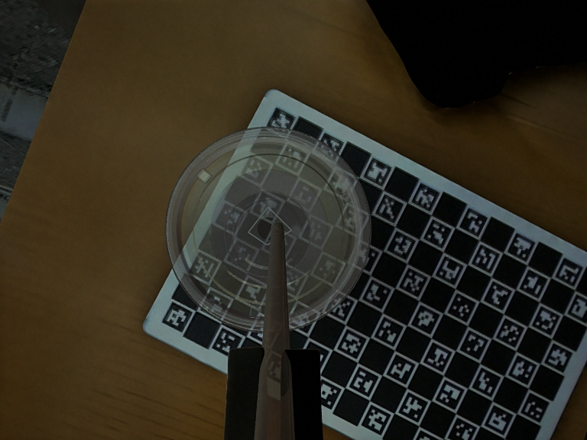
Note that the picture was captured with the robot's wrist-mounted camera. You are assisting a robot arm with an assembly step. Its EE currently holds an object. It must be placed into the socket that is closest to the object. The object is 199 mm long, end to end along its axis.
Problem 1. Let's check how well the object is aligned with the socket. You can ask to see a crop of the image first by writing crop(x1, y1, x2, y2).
crop(220, 170, 320, 270)
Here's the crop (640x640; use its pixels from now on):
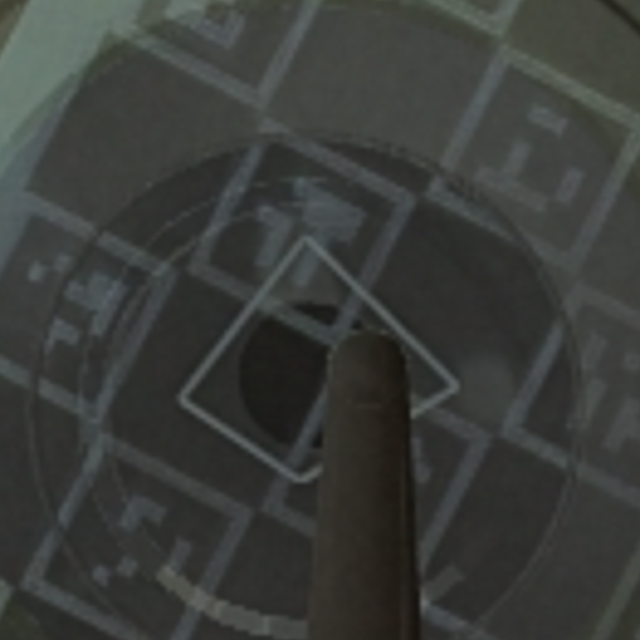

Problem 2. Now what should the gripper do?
Tilt the object's upper end 12° up in the image, pivoting on its bottom. Move the object 3.4 mm left. Then guide it straight in.
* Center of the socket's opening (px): [324, 360]
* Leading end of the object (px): [368, 368]
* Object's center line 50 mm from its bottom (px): [366, 524]
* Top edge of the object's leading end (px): [368, 327]
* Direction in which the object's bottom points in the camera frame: [-0.03, -0.17, 0.99]
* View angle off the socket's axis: 2°

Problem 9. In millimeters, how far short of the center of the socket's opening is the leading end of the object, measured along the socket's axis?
Can't tell exactly when looking along the axis: probably 0 to 24 mm. A look from the side would settle it.
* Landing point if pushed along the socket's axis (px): [368, 370]
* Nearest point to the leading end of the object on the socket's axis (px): [322, 357]
